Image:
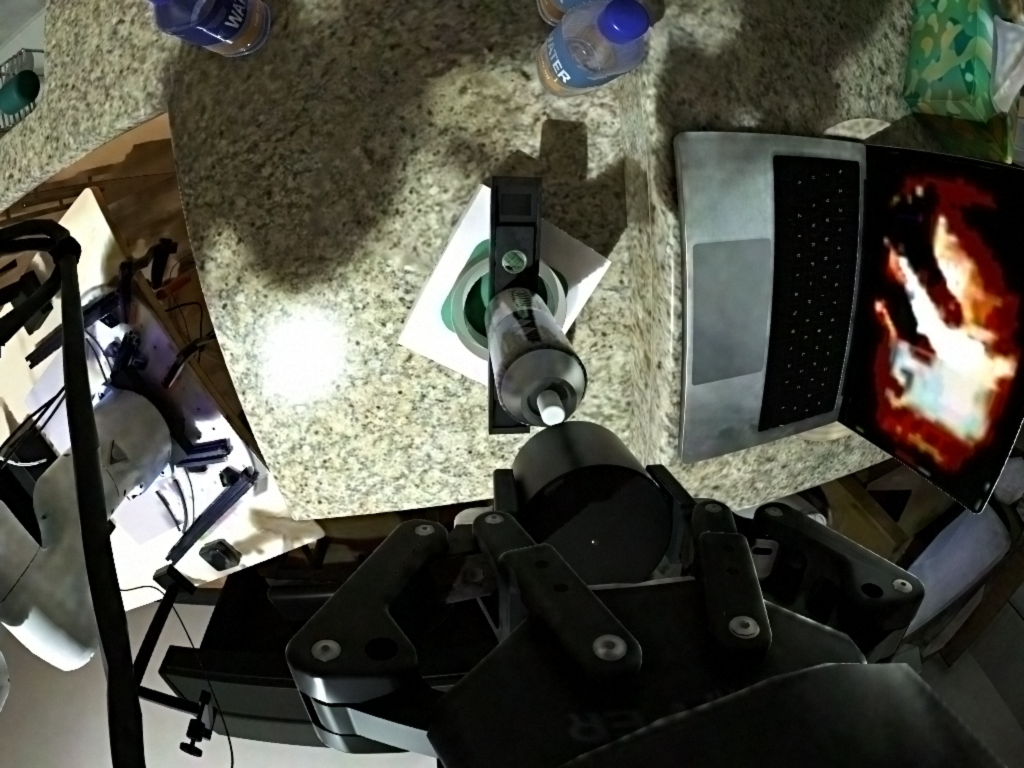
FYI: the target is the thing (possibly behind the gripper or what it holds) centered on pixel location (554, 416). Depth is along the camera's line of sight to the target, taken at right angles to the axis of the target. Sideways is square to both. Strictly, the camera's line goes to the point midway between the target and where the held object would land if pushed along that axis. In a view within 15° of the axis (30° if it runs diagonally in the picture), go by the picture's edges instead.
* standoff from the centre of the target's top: 50 mm
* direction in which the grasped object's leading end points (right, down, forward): [-0.04, -0.20, 0.98]
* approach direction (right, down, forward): [-0.11, -0.44, 0.89]
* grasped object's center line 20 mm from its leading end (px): (581, 502)
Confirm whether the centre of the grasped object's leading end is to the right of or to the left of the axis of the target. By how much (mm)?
3 mm left
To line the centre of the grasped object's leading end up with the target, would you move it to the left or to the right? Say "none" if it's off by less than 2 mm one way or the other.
right
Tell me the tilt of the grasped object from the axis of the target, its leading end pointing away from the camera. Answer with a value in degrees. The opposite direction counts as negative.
15.6
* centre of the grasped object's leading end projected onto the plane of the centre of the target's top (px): (549, 418)
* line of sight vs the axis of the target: 32.6°
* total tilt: 15.6°
